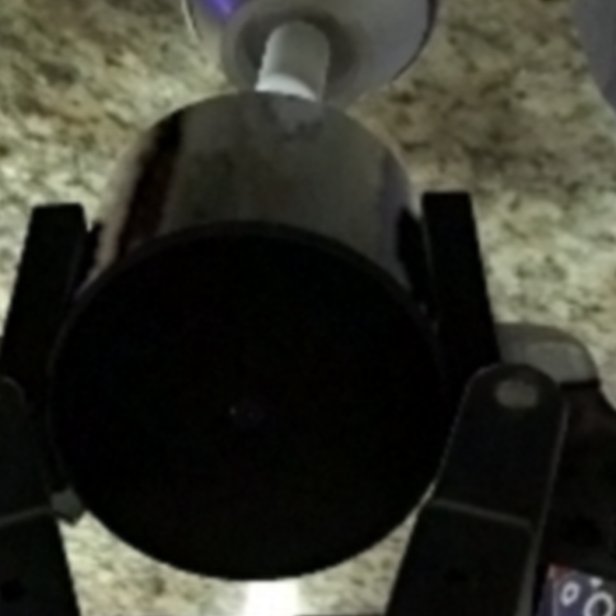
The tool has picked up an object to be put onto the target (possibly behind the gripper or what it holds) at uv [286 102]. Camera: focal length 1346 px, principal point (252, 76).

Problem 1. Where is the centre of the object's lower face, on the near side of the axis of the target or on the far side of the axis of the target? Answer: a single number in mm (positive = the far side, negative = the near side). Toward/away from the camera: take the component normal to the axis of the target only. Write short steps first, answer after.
Leading end at (259, 246), target at (286, 102)
Gap along the axis ≈ 39.4 mm
Pushed straight on, it lands at (292, 92)
Its miss has a component of 11.3 px to the near side
Scale that way ≈ 4.29 px/mm
Offset = 11.3 / 4.29 = 2.6 mm
=> -2.6
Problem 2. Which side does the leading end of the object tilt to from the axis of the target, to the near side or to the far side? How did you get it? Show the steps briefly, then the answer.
If it were straight, the object would be seen about 46° from end-on
It's seen about 26° from end-on
Its back end leans 46 - 26 = 20° to the near side, so its leading end points to the far side
=> far side
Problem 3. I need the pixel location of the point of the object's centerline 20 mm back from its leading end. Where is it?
(254, 307)
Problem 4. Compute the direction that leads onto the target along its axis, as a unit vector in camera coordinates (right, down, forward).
[0.15, -0.61, 0.78]
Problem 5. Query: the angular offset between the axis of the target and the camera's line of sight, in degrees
39
